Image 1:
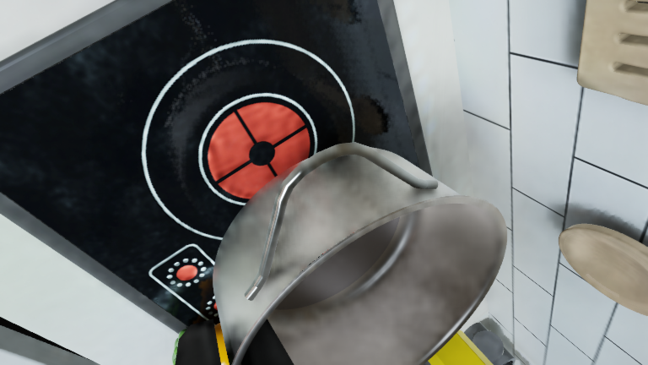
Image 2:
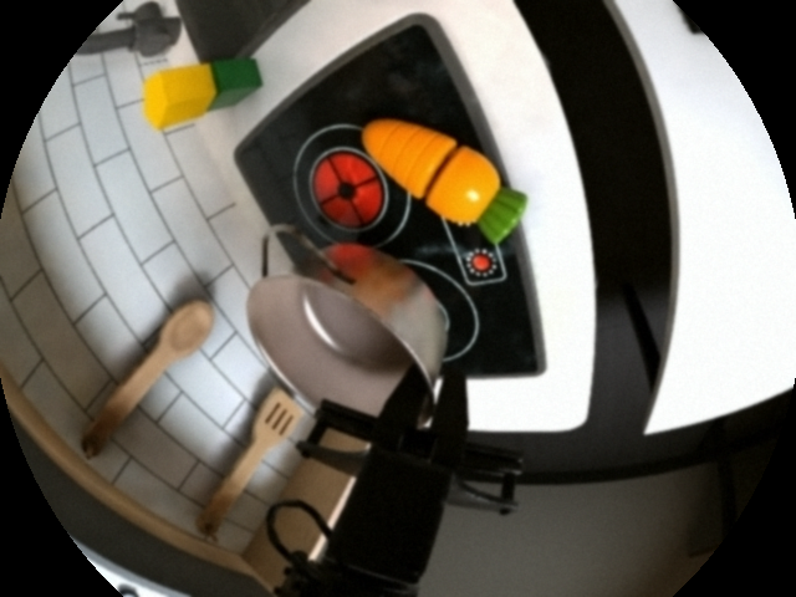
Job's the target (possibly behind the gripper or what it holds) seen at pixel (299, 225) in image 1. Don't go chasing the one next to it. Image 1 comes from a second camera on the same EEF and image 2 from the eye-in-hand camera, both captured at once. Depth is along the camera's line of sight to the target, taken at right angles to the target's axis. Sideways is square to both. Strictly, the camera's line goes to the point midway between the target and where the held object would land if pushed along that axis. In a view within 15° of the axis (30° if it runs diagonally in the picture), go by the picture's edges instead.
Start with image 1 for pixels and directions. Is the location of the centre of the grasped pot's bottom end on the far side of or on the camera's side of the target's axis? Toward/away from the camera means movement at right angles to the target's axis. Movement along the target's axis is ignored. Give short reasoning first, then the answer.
Image 1: leading end at [324, 241], target at [299, 225]
Image 2: leading end at [369, 315], target at [387, 258]
Let g be the gap along the axis, d the offset away from image 1's camera, and s the offset to the right in image 1
s ≈ 6.2 mm
In image 1 it looks 13.0 mm out along the axis: 0.69 g + 0.73 d - 0.02 s = 13.0
In image 2 it looks 37.0 mm out along the axis: 0.63 g - 0.37 d + 0.68 s = 37.0
Solving: g = 40.3 mm, d = -20.1 mm
So: camera's side
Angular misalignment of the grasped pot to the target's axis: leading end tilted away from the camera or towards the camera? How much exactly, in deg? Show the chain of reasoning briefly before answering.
Leading end at [324, 241]
50 mm back along its center line: [383, 325]
If it were straight, that would be at [382, 320]
The difference has a component of 4.3 px away from the camera
At about 1.3 px/mm, that's 4.3 / 1.3 = 3.3 mm
Its rear end leans asin(3.3 / 50) = 4° that way, so its leading end points towards the camera
So: 4° towards
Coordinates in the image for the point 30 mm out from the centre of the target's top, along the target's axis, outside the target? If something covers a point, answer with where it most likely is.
[320, 257]
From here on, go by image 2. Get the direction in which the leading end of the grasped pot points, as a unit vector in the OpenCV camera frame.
[0.38, -0.55, 0.74]
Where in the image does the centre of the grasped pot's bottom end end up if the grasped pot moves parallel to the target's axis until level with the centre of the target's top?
[392, 282]
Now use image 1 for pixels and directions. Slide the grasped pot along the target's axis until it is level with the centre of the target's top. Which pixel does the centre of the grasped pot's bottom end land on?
[293, 199]
